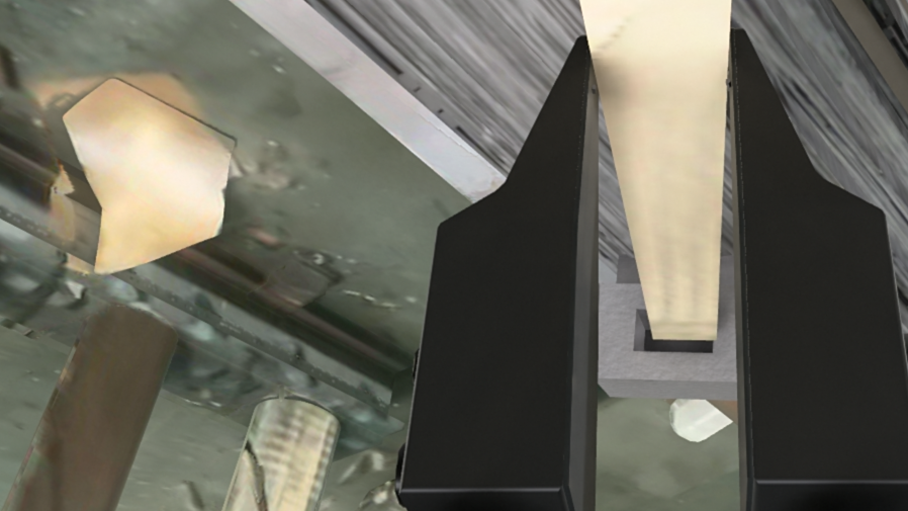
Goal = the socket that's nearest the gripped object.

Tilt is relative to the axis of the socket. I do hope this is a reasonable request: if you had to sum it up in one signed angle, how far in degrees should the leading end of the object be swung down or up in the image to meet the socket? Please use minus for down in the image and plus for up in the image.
+3°
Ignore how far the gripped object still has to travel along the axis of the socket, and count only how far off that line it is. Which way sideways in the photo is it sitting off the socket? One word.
right
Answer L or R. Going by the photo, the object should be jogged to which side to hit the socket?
L
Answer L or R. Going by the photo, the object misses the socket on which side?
R
